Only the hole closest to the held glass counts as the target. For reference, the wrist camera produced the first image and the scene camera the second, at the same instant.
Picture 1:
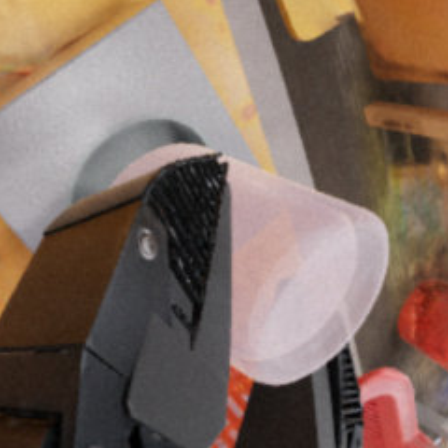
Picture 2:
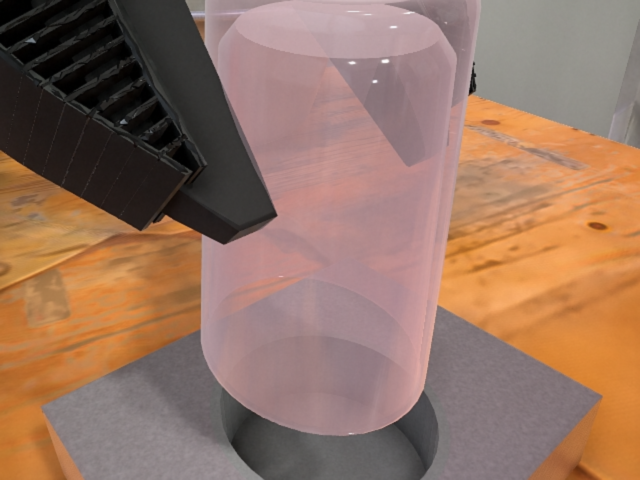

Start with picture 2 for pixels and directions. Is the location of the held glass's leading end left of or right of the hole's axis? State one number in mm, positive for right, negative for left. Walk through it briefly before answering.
Leading end at (311, 344), hole at (326, 406)
Gap along the axis ≈ 24.1 mm
Pushed straight in, it lands at (312, 407)
Its miss has a component of 14.1 px left
Scale that way ≈ 3.36 px/mm
Offset = 14.1 / 3.36 = 4.2 mm
Final answer: -4.2
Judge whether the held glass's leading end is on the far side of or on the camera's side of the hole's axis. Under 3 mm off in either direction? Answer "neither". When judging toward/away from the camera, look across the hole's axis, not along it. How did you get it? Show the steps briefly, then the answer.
Picture 2: leading end at (311, 344), hole at (326, 406)
Picture 1: leading end at (165, 214), hole at (144, 187)
Let g be the gap along the axis, d the offset away from picture 2's camera, and s the offset to the right in picture 2
s ≈ -4.2 mm
In picture 2 it looks 16.3 mm out along the axis: 0.69 g + 0.72 d + 0.01 s = 16.3
In picture 1 it looks 13.7 mm out along the axis: 0.47 g - 0.73 d - 0.5 s = 13.7
Solving: g = 24.1 mm, d = -0.4 mm
Final answer: neither
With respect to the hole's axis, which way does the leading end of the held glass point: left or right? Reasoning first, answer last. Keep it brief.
Leading end at (311, 344)
50 mm back along its center line: (322, 181)
If it were straight, that would be at (310, 176)
The difference has a component of 12.5 px right
At about 4.37 px/mm, that's 12.5 / 4.37 = 2.9 mm
Its rear end leans asin(2.9 / 50) = 3° that way, so its leading end points left
Final answer: Left
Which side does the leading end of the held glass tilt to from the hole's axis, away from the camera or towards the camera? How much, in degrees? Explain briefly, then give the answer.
If it were straight, the held glass would be seen about 50° from end-on
It's seen about 47° from end-on
Its rear end leans 50 - 47 = 3° towards the camera, so its leading end points away from the camera
Final answer: Away, 3°
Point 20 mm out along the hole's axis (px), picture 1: (162, 202)
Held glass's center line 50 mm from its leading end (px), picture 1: (237, 255)
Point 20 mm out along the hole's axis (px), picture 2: (326, 354)
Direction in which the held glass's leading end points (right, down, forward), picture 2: [-0.06, 0.84, 0.54]
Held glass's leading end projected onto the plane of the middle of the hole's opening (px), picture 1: (144, 196)
